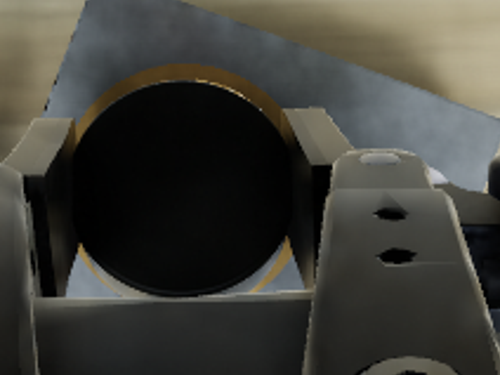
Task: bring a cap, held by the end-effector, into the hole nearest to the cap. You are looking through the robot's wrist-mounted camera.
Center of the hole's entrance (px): (183, 190)
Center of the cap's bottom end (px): (182, 210)
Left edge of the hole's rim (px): (74, 188)
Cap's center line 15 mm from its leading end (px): (181, 185)
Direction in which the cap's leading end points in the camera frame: [0.03, 0.48, 0.88]
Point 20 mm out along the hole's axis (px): (172, 198)
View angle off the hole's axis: 7°
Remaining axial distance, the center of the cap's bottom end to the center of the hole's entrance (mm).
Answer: Hard to tell when looking along the axis: roughly 0 to 14 mm. A look from the side would settle it.
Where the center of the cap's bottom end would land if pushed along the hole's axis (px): (188, 204)
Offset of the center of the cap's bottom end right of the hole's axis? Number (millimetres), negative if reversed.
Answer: +1
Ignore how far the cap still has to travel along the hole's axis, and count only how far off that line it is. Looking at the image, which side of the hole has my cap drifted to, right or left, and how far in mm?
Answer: Right, 1 mm
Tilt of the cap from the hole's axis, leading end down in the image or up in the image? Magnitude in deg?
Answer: Down, 22°
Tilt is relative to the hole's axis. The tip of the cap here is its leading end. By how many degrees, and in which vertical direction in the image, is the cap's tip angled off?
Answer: 22° down
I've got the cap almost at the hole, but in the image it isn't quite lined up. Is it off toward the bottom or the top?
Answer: bottom
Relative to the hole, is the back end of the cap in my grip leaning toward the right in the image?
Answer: Yes
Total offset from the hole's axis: 3 mm
